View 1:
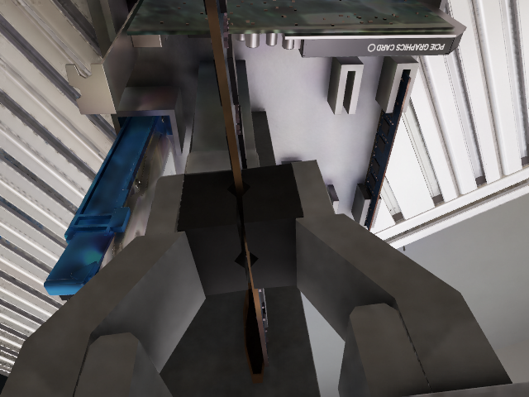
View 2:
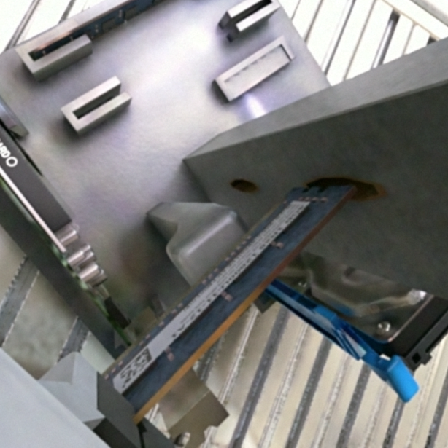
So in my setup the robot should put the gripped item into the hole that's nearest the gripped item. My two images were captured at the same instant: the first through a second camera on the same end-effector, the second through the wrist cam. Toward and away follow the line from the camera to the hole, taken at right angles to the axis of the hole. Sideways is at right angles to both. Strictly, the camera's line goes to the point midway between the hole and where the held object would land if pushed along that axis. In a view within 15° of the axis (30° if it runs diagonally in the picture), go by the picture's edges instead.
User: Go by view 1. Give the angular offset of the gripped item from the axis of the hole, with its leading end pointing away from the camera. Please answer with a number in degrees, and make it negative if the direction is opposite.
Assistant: 2.7
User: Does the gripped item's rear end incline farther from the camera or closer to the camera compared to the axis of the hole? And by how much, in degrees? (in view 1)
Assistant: Closer, 2.7°
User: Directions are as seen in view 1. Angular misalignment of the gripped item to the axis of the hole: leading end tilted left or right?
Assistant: Right
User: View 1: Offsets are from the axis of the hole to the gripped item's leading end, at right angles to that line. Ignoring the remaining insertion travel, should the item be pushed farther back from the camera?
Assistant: Yes.
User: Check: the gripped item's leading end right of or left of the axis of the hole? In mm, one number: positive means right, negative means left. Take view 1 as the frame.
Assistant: 3.1
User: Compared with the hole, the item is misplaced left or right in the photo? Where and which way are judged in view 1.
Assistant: Right
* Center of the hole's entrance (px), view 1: [254, 327]
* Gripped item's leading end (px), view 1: [263, 323]
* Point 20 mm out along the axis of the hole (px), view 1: [254, 293]
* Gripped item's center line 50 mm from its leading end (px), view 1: [249, 225]
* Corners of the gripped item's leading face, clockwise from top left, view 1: [258, 287], [261, 286], [269, 366], [264, 367]
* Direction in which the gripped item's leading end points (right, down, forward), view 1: [0.07, 0.74, 0.67]
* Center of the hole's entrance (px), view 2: [337, 188]
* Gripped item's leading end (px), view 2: [321, 188]
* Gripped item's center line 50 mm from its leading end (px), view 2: [165, 345]
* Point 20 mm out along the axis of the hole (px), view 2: [278, 236]
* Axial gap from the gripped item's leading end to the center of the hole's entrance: 4.3 mm
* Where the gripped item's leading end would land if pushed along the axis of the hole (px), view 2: [333, 178]
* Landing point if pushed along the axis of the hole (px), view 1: [263, 330]
